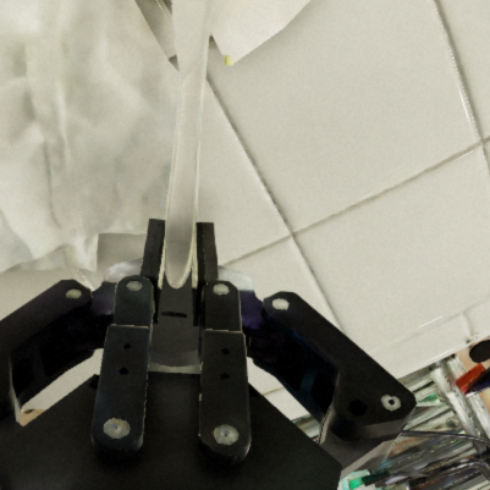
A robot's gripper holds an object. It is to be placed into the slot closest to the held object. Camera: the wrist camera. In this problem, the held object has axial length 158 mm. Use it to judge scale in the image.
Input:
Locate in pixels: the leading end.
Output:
(175, 287)
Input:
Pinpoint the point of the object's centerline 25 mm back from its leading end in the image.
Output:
(179, 237)
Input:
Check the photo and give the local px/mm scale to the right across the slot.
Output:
2.3
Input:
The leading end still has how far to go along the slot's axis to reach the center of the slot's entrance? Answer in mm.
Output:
19.1 mm
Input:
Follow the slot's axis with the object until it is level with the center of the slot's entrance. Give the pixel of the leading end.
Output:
(173, 320)
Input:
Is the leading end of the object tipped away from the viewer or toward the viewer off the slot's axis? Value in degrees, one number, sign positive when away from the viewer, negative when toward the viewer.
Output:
-1.4
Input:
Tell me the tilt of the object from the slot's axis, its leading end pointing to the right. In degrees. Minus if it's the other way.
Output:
-0.7
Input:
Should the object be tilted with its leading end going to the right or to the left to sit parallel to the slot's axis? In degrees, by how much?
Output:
0.7° right
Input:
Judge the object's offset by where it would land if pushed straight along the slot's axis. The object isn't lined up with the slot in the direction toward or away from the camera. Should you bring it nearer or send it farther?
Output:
Farther
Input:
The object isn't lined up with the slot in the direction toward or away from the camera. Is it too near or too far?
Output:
Too near
